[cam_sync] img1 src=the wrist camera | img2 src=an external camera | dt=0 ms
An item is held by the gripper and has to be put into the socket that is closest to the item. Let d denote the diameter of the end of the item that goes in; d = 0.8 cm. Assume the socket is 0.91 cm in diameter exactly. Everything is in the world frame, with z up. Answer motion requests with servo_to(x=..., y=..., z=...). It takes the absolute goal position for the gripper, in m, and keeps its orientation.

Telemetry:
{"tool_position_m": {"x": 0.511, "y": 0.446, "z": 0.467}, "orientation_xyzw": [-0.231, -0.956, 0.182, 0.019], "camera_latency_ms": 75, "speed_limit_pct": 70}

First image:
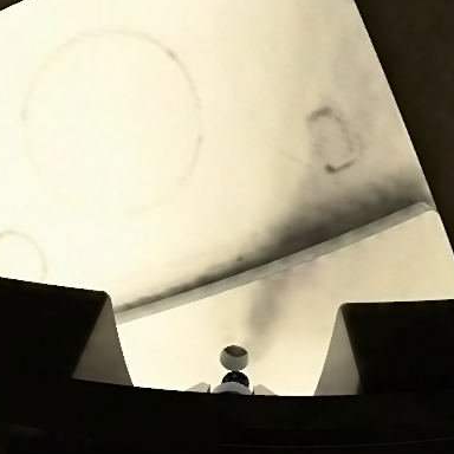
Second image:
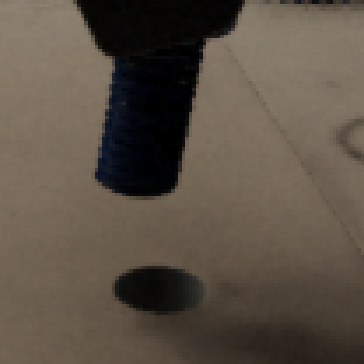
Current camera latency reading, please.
75 ms

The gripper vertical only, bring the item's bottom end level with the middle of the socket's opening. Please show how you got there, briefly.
Now at {"x": 0.511, "y": 0.446, "z": 0.467}
Move by {"x": 0.000, "y": 0.000, "z": -0.013}
x: 0.511 + 0.000 = 0.511
y: 0.446 + 0.000 = 0.446
z: 0.467 - 0.013 = 0.454
Answer: servo_to(x=0.511, y=0.446, z=0.454)
